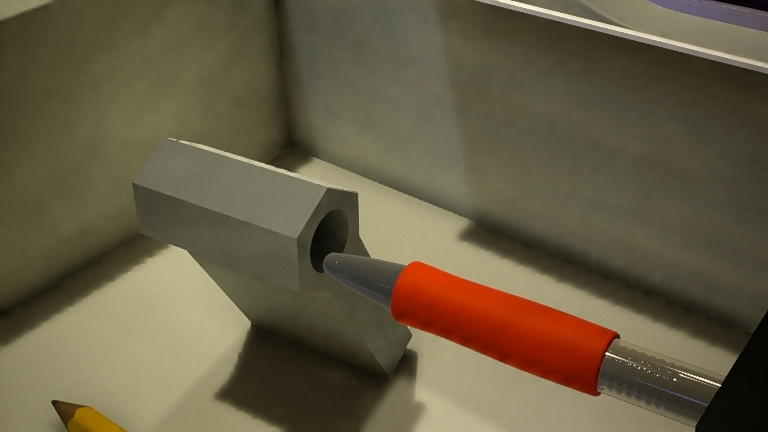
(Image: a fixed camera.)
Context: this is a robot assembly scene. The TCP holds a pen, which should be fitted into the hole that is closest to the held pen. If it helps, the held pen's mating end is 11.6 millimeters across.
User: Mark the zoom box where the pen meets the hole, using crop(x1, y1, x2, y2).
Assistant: crop(250, 130, 520, 400)
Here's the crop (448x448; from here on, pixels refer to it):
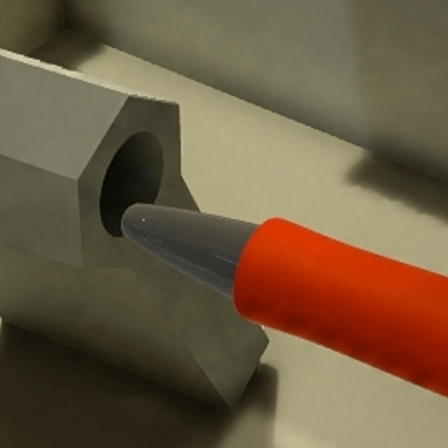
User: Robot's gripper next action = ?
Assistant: Move the pen 3.9 mm up in the image and 2.7 mm farther from the camera. Then guide it straight in.
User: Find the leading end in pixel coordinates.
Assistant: [129, 219]
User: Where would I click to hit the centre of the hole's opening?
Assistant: [132, 184]
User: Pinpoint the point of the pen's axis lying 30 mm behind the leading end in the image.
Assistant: [363, 305]
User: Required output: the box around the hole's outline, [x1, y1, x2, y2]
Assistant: [99, 131, 163, 237]
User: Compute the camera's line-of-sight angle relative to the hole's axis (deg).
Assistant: 59°
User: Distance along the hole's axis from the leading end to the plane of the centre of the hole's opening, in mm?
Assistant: 2.8 mm
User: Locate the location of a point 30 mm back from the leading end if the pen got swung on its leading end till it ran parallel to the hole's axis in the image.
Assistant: [363, 301]
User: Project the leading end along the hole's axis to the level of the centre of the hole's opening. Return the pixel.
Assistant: [109, 212]
